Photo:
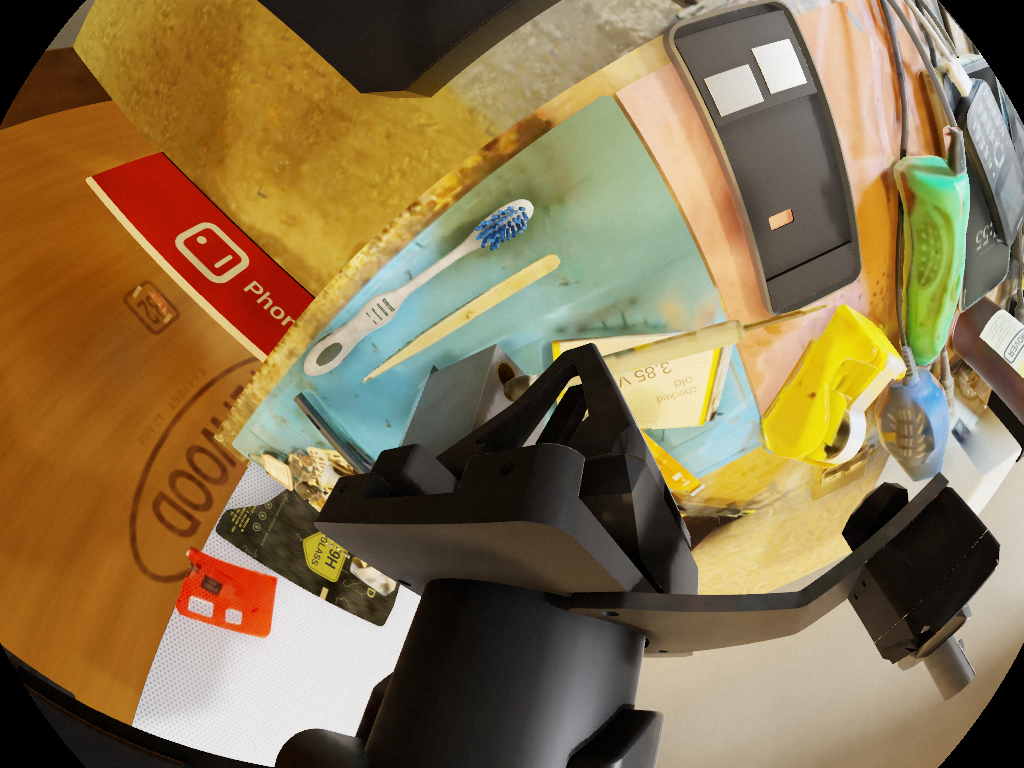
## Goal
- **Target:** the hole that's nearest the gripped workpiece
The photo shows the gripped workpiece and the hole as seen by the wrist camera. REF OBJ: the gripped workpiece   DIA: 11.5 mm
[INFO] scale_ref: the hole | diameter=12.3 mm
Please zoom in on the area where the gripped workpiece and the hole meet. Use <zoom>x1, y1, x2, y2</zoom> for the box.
<zoom>450, 330, 570, 450</zoom>
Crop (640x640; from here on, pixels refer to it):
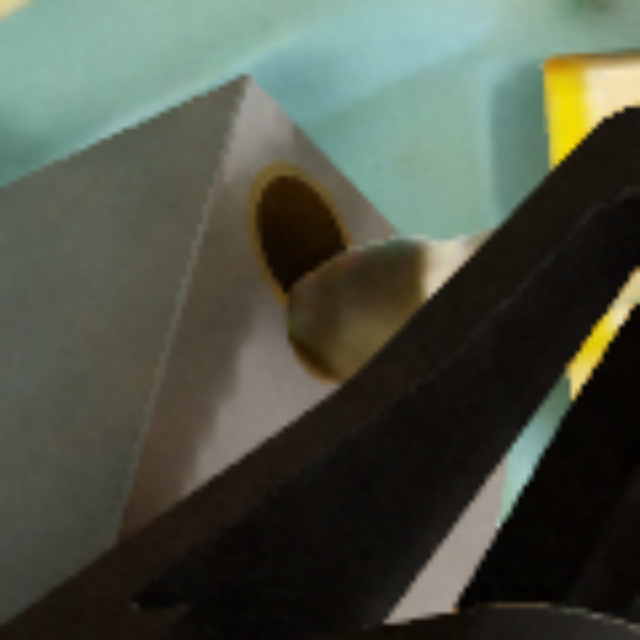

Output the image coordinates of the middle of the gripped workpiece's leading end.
(318, 330)

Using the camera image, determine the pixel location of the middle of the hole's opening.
(304, 245)

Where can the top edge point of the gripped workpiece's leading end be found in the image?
(301, 274)

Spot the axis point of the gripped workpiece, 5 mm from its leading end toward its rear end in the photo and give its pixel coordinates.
(368, 317)

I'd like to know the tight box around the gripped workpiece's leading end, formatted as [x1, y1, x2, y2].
[282, 273, 353, 388]

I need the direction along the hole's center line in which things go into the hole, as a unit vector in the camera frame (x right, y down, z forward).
[-0.78, 0.29, 0.55]

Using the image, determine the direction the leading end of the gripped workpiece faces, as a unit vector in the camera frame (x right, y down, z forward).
[-0.80, 0.22, 0.56]

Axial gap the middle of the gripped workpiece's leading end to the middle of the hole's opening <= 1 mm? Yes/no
yes

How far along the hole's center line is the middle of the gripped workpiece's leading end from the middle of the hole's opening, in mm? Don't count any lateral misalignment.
1 mm

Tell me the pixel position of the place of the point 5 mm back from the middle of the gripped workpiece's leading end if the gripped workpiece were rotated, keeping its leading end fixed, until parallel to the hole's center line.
(367, 313)

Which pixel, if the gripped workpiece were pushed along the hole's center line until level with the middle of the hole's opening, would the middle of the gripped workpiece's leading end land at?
(312, 333)

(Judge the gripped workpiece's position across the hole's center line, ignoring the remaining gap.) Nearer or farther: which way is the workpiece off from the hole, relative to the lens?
Nearer

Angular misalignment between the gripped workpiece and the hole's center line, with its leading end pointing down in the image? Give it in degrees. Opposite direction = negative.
-3.9
